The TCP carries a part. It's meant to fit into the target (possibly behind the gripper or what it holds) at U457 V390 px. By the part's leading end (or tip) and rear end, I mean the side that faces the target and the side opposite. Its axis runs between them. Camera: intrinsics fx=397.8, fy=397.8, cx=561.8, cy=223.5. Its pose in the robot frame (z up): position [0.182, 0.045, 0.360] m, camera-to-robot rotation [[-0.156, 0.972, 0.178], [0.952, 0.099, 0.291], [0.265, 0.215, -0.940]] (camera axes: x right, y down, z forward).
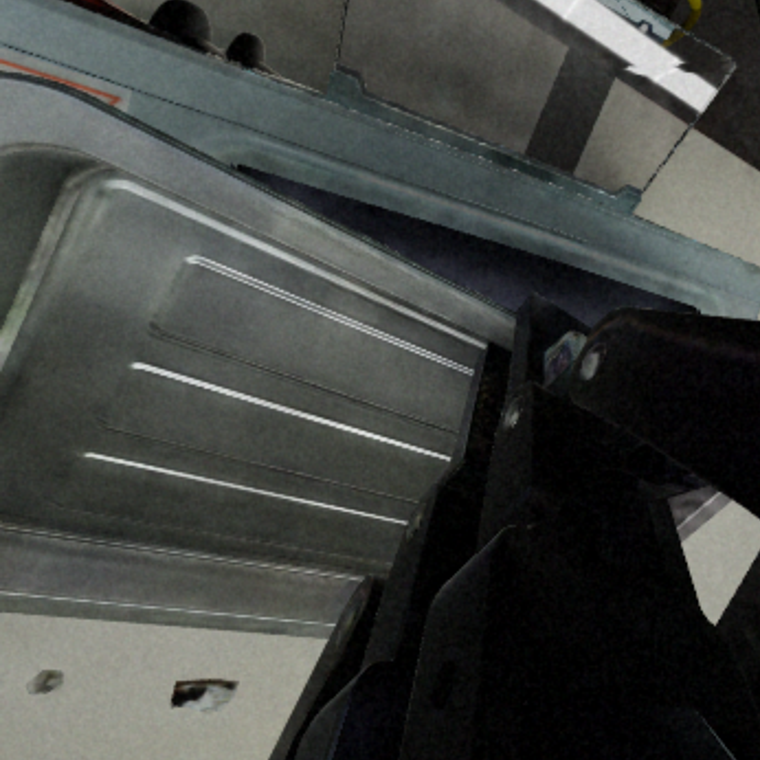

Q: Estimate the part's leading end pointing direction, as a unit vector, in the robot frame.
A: [-0.22, 0.04, -0.97]

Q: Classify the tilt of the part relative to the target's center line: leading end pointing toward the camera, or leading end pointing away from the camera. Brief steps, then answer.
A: If it were straight, the part would be seen about 42° from end-on
It's seen about 55° from end-on
Its rear end leans 55 - 42 = 13° away from the camera, so its leading end points toward the camera
Answer: Toward

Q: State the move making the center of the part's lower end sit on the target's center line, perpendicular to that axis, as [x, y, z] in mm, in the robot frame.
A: [-1.4, 17.5, 0.0]

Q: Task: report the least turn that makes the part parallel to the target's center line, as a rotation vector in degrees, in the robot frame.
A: [-2, -13, 0]

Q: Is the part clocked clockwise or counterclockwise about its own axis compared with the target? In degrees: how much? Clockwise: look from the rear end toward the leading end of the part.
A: Clockwise, 14 deg

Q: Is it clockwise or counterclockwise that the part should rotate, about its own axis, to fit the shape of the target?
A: Counterclockwise

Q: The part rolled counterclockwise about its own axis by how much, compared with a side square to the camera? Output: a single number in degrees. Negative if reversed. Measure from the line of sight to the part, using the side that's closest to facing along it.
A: -24

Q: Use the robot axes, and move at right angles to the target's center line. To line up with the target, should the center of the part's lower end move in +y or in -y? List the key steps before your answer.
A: Move right ≈ 17.5 mm, along [-0.05, 1.00, 0.00]
Move away from the camera ≈ -0.5 mm, along [1.00, 0.05, 0.00]
y: 17.5 × 1.0 + -0.5 × 0.05 = 17.5 mm
Answer: +y

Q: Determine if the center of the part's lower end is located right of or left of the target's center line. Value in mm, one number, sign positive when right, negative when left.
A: -17.5

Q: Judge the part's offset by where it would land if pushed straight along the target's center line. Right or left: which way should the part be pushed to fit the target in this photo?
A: It should be pushed to the right.

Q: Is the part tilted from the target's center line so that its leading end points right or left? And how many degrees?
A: Right, 3 deg

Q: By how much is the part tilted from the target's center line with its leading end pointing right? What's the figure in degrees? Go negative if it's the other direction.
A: 3
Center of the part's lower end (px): [404, 467]
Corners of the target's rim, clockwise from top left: [206, 148], [712, 309], [609, 537], [106, 501]
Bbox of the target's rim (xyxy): [106, 148, 712, 537]
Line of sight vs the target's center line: 34 deg
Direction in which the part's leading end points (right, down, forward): [-0.19, -0.42, 0.89]
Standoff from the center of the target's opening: 38.8 mm
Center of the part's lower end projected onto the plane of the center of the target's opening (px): [414, 394]
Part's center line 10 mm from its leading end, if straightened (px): [401, 493]
